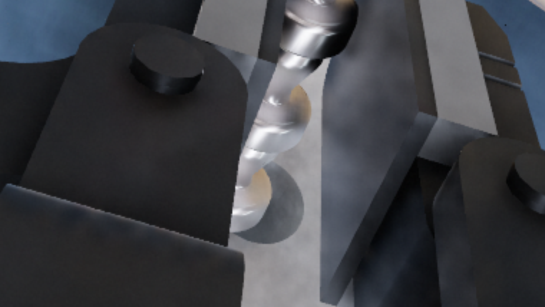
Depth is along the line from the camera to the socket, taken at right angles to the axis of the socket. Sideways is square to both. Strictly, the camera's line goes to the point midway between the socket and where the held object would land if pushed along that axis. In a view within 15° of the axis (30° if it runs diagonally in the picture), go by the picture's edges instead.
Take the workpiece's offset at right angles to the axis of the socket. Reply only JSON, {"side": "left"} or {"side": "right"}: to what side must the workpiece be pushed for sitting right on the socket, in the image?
{"side": "right"}
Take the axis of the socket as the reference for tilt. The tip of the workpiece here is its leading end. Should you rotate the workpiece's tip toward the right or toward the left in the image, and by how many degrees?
Toward the left, 6.3°
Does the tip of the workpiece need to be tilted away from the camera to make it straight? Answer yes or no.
yes
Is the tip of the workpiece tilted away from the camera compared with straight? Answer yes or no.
no
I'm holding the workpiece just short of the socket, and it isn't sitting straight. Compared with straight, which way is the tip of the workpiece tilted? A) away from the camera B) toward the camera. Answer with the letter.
B
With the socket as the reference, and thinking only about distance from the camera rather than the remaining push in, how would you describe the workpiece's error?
Closer to the camera than the target
